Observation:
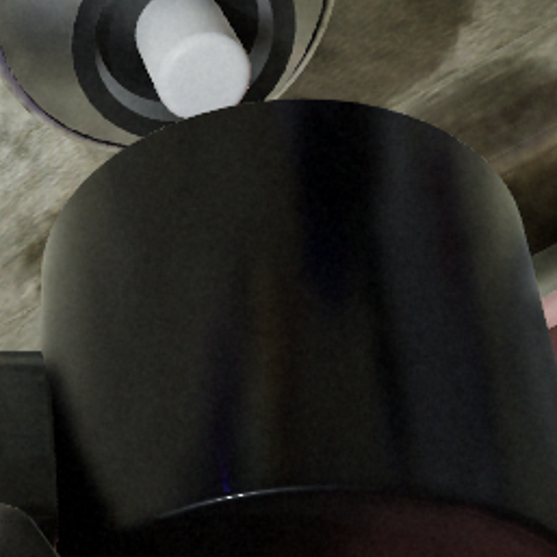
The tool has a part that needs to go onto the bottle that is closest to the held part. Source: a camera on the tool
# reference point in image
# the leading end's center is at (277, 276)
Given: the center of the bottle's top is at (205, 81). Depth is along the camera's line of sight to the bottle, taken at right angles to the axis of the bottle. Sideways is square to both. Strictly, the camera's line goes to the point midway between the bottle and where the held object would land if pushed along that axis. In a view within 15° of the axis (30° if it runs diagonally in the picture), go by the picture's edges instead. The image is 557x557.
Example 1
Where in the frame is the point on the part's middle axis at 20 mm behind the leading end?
(292, 420)
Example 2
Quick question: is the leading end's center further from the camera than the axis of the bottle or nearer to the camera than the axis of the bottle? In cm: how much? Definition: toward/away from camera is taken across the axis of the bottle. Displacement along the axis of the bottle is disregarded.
Further, 0.8 cm
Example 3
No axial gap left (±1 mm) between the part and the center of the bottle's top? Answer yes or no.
No
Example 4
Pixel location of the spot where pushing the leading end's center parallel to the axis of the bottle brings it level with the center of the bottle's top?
(211, 142)
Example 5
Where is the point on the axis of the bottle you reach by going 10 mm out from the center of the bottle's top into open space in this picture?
(223, 114)
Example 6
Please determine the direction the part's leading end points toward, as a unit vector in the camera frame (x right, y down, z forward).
[0.07, -0.74, 0.66]
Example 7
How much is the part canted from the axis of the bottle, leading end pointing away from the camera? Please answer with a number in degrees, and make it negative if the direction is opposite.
-11
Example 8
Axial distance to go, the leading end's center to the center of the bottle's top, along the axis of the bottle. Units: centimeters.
3.4 cm
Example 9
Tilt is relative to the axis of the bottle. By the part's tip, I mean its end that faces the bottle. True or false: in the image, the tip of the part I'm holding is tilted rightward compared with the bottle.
True
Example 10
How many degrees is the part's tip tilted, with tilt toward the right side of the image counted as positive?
14°
